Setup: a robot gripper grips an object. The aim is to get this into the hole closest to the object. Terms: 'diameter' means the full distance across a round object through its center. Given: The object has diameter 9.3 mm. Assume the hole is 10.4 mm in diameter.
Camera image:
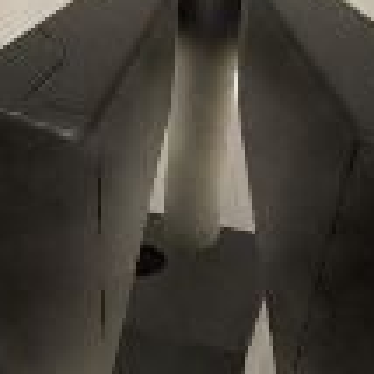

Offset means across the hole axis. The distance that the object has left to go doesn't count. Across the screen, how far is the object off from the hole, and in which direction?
9.0 mm to the right
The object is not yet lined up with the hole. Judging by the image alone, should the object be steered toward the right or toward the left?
Toward the left
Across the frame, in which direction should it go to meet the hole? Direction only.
left
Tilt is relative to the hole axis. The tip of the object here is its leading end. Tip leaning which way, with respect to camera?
Away from the camera.
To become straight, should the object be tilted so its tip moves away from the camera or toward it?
It should be tilted so its tip moves toward the camera.
